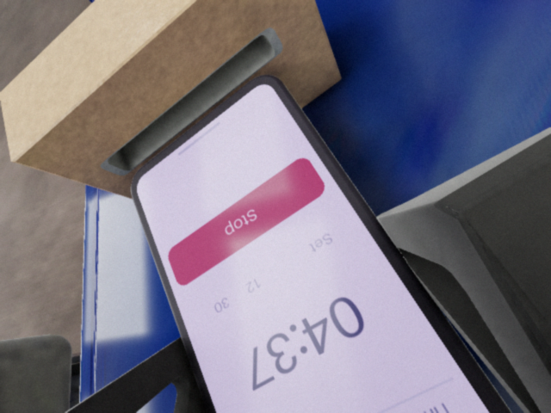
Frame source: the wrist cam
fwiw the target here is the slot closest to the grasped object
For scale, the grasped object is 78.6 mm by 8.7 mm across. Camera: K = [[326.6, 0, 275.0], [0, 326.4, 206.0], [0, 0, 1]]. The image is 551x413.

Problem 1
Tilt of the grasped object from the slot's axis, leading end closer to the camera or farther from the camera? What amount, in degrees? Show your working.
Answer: If it were straight, the grasped object would be seen about 50° from end-on
It's seen about 50° from end-on
Its tail end leans 50 - 50 = 0°
So: 0°

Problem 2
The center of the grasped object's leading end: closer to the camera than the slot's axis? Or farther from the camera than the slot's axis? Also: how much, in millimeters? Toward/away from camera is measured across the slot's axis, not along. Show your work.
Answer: Leading end at (198, 128), slot at (188, 109)
Gap along the axis ≈ 5.6 mm
Pushed straight in, it lands at (193, 119)
Its miss has a component of 10.8 px farther from the camera
Scale that way ≈ 1.73 px/mm
Offset = 10.8 / 1.73 = 6.2 mm
So: farther, 6.2 mm

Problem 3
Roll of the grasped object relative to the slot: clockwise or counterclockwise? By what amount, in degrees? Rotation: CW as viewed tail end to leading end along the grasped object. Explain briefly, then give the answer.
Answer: Across its leading end, its midline runs from (138, 175) to (264, 76)
Matched to the slot, that would run from (138, 175) to (264, 76)
So it's rolled about 0°
So: 0°
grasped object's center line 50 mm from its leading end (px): (247, 227)
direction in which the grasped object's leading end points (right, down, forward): [-0.45, -0.81, 0.39]
